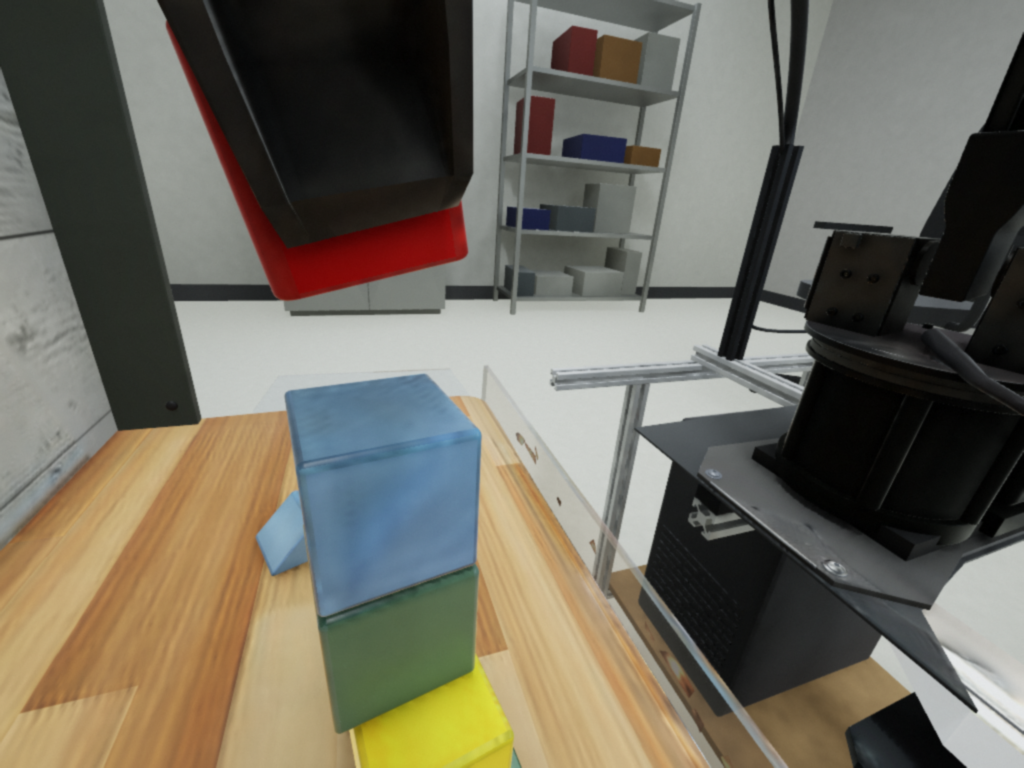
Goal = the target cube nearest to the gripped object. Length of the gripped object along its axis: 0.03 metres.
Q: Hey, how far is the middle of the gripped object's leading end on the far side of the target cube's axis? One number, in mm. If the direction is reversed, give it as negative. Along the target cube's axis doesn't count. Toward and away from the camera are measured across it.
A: 6.6

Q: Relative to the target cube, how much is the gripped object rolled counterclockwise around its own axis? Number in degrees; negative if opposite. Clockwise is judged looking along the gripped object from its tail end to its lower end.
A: -0.1

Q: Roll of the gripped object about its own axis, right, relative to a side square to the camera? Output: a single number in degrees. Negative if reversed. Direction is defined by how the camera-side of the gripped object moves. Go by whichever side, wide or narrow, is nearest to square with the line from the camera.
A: 8.3

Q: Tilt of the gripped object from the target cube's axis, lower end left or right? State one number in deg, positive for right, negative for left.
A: 11.2

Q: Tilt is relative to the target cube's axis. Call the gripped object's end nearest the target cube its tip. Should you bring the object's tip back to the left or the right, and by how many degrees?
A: The left, 11.2°

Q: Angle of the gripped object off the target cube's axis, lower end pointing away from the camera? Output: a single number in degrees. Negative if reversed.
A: 7.6
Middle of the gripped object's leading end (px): [362, 256]
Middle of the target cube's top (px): [377, 408]
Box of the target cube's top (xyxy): [282, 370, 484, 469]
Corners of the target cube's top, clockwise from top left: [282, 388], [428, 370], [484, 430], [294, 469]
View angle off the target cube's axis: 64.0°
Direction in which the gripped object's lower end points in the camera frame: [0.08, 0.83, 0.55]
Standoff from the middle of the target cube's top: 25.4 mm
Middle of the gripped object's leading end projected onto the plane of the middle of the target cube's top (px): [371, 393]
